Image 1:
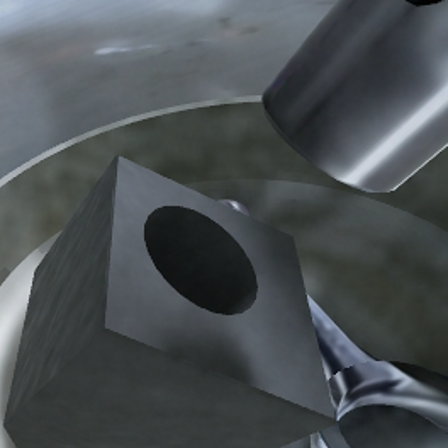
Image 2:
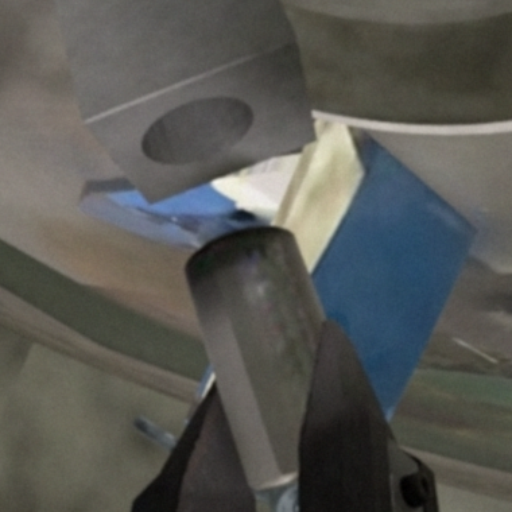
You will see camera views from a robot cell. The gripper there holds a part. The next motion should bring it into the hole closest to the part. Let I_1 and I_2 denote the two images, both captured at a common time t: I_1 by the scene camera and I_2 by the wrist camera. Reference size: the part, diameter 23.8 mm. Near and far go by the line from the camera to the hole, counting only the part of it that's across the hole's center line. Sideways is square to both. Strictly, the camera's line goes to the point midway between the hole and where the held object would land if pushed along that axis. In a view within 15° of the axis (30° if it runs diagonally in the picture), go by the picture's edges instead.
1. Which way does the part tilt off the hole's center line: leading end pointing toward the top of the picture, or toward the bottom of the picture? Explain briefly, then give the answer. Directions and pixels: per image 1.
Leading end at (323, 141)
10 mm back along its center line: (378, 85)
If it were straight, that would be at (381, 88)
The difference has a component of 3.9 px toward the top of the picture
At about 7.37 px/mm, that's 3.9 / 7.37 = 0.5 mm
Its rear end leans asin(0.5 / 10) = 3° that way, so its leading end points toward the bottom of the picture
Answer: Down
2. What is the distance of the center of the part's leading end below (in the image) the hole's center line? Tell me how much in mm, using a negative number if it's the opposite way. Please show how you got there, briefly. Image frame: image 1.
Leading end at (323, 141), hole at (201, 256)
Gap along the axis ≈ 30.1 mm
Pushed straight in, it lands at (200, 255)
Its miss has a component of 1.9 px toward the top of the picture
Scale that way ≈ 5.21 px/mm
Offset = 1.9 / 5.21 = 0.4 mm
Answer: -0.4
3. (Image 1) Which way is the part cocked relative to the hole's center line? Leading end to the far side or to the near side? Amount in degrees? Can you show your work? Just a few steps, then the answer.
Leading end at (323, 141)
10 mm back along its center line: (378, 85)
If it were straight, that would be at (381, 88)
The difference has a component of 1.1 px to the far side
At about 2.06 px/mm, that's 1.1 / 2.06 = 0.5 mm
Its rear end leans asin(0.5 / 10) = 3° that way, so its leading end points to the near side
Answer: 3° to the near side
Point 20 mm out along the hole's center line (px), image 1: (276, 188)
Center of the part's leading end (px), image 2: (239, 252)
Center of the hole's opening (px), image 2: (198, 132)
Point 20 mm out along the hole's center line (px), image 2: (225, 210)
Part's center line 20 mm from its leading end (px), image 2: (269, 341)
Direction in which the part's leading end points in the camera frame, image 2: [-0.30, -0.79, 0.54]
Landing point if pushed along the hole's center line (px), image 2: (196, 132)
